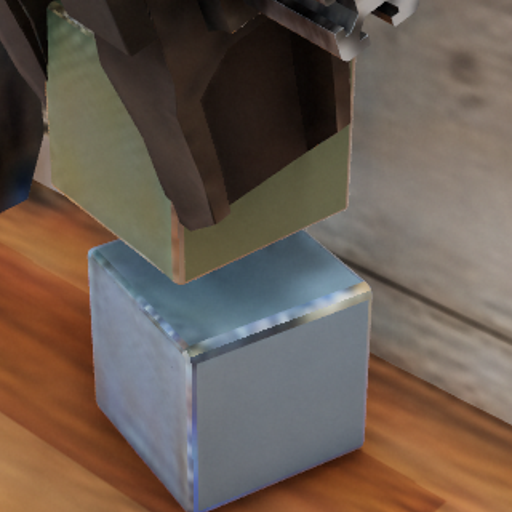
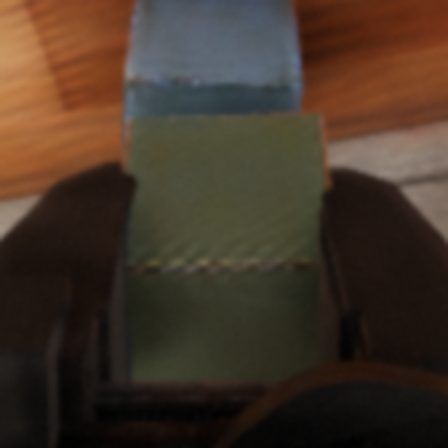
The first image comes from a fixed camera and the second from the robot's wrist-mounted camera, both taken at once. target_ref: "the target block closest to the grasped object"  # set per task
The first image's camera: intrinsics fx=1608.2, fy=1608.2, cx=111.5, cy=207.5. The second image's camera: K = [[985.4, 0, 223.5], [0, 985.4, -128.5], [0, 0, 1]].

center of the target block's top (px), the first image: [226, 265]
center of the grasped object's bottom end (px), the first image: [198, 198]
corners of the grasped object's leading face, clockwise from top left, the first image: [49, 187], [217, 120], [353, 209], [177, 288]
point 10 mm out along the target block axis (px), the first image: [226, 205]
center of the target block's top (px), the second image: [208, 152]
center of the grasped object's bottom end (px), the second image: [229, 185]
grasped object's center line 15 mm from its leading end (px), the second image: [228, 260]
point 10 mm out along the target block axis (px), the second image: [206, 195]
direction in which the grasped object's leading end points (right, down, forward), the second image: [0.02, -0.43, 0.90]
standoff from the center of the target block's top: 10 mm
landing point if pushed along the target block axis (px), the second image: [229, 143]
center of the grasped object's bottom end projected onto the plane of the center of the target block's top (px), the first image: [199, 257]
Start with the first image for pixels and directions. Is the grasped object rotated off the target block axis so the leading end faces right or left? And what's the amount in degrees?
0 degrees
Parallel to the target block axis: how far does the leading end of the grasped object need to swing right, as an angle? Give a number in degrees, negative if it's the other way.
0
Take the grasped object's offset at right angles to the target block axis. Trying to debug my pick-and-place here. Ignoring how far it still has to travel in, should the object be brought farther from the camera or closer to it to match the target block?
Closer
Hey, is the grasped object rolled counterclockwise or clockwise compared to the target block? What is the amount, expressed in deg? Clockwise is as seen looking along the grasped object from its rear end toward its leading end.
7 degrees counterclockwise
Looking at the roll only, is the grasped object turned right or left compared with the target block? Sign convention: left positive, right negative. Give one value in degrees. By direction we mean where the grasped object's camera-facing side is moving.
-7
